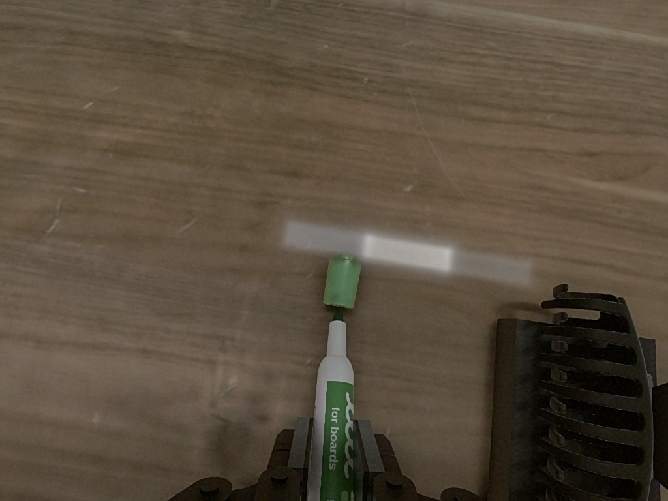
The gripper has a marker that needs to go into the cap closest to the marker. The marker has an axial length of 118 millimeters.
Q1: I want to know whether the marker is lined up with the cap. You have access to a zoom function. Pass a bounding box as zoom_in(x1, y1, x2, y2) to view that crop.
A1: zoom_in(290, 290, 390, 390)
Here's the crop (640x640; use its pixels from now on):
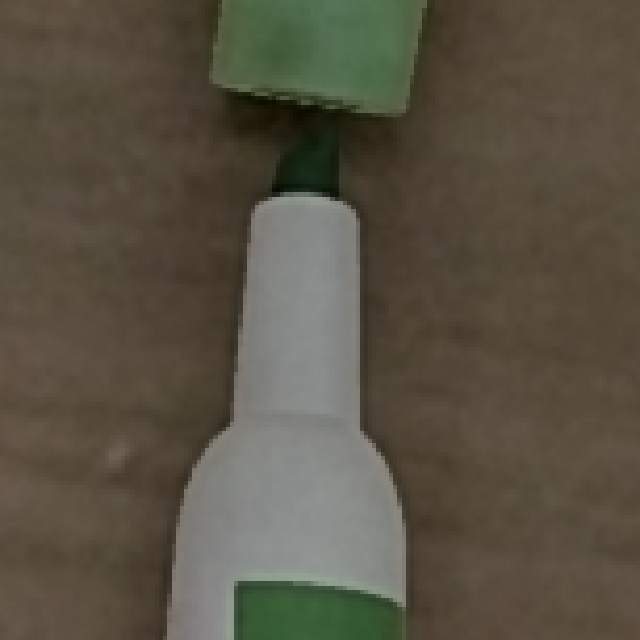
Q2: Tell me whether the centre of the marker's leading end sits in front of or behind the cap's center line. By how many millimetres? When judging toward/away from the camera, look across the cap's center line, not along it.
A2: Can't tell exactly from this view: somewhere between 23.0 mm in front and 4.0 mm behind. A closer look or another angle would help.
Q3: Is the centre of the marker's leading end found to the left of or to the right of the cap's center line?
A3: Right
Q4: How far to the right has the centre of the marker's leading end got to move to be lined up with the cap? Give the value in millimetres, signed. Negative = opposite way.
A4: -1.3
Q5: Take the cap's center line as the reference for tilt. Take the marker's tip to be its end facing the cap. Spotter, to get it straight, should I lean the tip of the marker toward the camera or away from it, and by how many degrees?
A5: Toward the camera, 20°
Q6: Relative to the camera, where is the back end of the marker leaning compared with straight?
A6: Toward the camera
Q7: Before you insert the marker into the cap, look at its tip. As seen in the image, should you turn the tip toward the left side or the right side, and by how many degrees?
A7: The right side, 6 degrees
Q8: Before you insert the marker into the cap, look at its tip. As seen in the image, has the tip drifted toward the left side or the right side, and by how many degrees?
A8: The left side, 6 degrees
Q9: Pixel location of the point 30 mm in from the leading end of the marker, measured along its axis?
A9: [302, 530]
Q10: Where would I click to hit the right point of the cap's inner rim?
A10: [367, 108]
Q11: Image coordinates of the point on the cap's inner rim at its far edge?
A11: [307, 101]
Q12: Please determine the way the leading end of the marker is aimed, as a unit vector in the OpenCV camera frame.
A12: [0.05, -0.85, 0.53]
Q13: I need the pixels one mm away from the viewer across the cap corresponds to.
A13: 0.6
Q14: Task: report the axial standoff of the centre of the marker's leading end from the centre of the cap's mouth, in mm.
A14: 2.3 mm
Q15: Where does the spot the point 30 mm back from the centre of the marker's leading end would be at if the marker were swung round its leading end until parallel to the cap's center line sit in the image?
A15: [253, 531]
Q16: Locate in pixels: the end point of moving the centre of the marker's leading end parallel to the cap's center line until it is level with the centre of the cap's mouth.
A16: [324, 97]
